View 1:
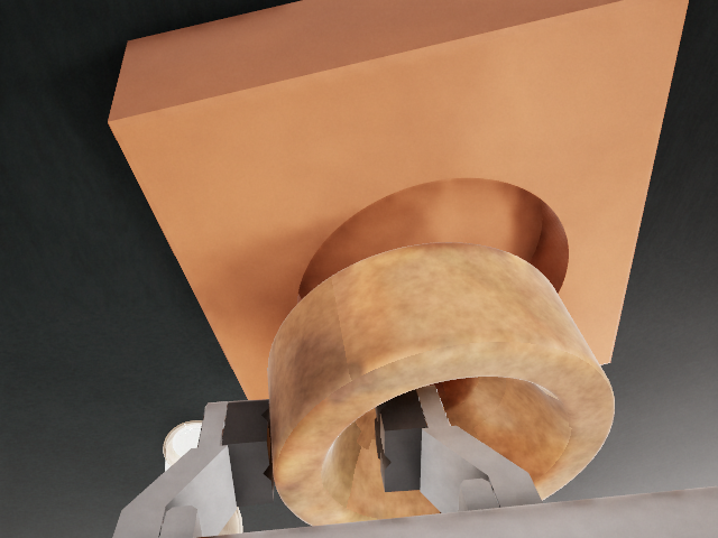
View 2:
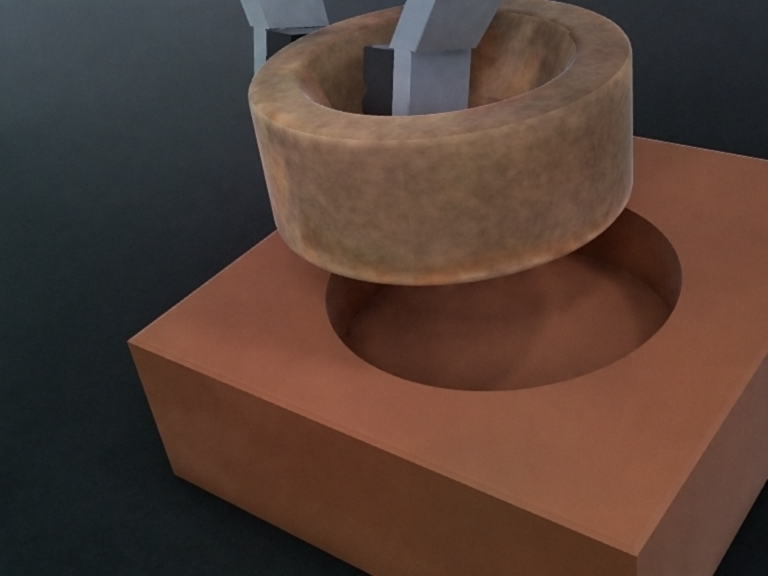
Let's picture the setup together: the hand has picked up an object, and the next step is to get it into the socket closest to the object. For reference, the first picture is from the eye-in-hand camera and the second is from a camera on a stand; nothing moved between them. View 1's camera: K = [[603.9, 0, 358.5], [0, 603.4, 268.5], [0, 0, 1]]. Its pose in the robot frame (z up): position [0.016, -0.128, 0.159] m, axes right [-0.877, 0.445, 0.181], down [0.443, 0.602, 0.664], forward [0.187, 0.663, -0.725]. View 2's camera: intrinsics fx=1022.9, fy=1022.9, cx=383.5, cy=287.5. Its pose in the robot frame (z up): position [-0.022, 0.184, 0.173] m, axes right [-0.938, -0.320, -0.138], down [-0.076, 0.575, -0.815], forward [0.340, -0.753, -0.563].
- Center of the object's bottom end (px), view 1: [416, 356]
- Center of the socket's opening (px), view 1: [435, 294]
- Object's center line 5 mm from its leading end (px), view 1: [421, 370]
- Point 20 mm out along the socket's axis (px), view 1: [456, 347]
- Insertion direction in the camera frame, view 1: [-0.18, -0.66, 0.73]
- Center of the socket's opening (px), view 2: [499, 275]
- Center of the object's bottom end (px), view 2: [450, 192]
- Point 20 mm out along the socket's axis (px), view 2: [492, 198]
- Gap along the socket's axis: 19 mm
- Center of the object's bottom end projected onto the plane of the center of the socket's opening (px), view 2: [459, 265]
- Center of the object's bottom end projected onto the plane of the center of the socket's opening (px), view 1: [399, 304]
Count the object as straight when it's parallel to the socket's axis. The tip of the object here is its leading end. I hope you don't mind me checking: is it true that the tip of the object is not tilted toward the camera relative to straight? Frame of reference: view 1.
Yes
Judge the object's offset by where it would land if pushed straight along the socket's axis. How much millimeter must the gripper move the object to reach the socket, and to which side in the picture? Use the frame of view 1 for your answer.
10 mm to the right
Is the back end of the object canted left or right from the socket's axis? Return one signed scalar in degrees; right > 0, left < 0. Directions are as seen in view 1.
-1
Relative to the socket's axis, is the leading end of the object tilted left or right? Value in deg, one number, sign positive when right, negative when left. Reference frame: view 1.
1
